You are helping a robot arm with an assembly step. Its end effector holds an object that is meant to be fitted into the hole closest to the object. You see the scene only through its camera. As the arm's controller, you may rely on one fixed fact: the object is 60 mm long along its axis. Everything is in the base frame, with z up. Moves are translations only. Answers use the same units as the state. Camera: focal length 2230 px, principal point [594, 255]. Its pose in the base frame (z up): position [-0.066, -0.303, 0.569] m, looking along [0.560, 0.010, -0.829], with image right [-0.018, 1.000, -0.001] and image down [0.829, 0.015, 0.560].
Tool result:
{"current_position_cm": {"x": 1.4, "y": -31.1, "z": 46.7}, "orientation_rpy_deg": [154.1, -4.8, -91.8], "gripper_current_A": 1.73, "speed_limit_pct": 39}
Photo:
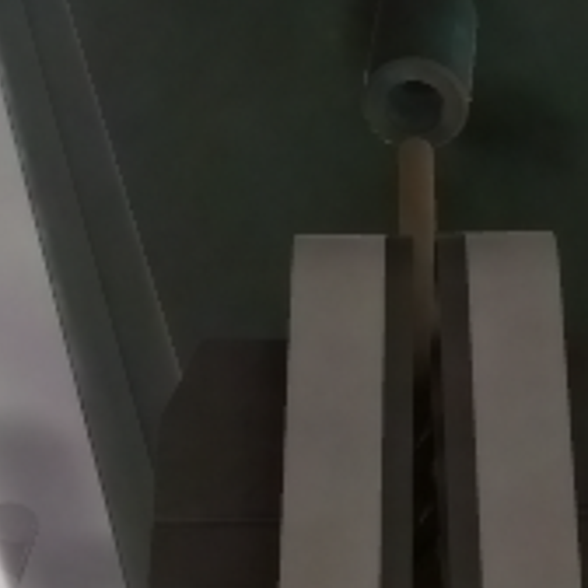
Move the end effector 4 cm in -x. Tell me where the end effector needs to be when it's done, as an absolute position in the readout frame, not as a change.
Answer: {"x": -2.6, "y": -31.1, "z": 46.7}
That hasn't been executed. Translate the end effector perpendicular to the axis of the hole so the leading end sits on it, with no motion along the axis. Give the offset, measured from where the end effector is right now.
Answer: {"x": -0.2, "y": 0.0, "z": 0.0}
